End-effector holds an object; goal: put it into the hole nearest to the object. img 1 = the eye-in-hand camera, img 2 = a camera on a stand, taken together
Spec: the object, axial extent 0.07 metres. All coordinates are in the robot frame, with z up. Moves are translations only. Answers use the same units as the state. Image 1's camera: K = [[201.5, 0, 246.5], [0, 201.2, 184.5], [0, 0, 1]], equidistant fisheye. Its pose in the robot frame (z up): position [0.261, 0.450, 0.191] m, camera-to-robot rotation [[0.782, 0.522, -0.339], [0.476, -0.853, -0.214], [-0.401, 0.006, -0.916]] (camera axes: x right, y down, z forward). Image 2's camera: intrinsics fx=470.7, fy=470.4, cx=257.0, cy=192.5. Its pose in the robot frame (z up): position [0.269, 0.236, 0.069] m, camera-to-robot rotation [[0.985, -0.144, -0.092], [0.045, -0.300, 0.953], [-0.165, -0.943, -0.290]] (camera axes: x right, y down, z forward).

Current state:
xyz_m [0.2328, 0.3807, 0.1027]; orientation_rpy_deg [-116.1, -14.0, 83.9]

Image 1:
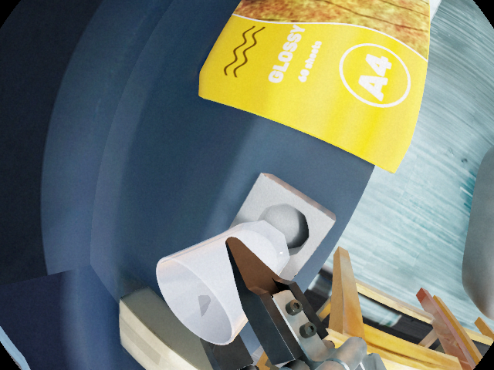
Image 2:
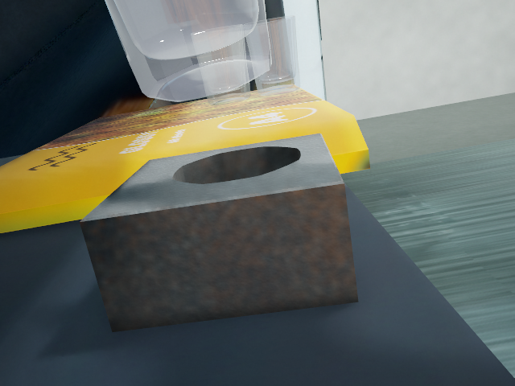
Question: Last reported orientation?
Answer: [-116.1, -14.0, 83.9]
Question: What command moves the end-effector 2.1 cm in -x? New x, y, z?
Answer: [0.2118, 0.3807, 0.1027]
